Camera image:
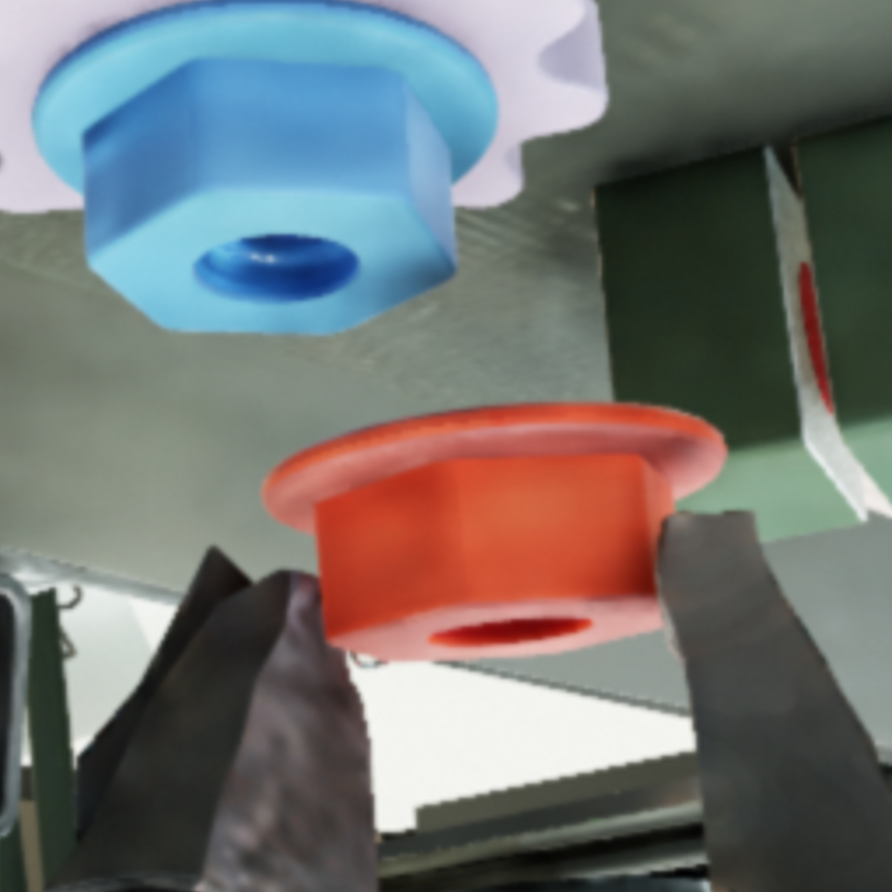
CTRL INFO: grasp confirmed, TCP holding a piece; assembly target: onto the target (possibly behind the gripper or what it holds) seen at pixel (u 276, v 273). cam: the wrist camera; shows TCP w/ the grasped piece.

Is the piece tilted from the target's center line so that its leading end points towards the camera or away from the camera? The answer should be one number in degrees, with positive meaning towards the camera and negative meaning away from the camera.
5
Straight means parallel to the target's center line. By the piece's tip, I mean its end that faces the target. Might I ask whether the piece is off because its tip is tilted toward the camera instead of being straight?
Yes
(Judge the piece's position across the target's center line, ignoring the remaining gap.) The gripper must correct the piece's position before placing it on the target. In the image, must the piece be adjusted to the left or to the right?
To the left
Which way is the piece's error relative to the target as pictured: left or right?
Right
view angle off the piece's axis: 76°
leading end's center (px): [492, 461]
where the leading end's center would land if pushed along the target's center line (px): [478, 295]
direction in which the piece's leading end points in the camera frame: [-0.10, -0.97, 0.20]
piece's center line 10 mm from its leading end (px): [506, 593]
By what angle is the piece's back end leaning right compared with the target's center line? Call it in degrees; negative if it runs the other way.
1
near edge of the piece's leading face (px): [501, 399]
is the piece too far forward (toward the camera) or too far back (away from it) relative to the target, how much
too far back, 6.5 mm
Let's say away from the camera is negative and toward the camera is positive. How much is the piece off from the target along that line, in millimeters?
-6.5 mm
